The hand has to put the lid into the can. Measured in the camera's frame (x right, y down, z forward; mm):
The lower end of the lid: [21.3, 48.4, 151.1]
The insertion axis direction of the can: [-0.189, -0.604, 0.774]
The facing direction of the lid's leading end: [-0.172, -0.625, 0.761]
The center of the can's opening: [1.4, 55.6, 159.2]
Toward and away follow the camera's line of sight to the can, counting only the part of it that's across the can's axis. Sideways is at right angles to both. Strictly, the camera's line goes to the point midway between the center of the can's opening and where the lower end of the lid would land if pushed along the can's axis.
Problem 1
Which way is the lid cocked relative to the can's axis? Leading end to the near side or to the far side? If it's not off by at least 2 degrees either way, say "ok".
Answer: ok
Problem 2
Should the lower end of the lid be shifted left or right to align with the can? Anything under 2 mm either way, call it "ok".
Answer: left
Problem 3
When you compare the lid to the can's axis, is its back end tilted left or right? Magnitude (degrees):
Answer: 1.3 degrees left
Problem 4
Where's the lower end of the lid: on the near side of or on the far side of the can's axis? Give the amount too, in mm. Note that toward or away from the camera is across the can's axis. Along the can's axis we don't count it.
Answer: 7 mm to the near side
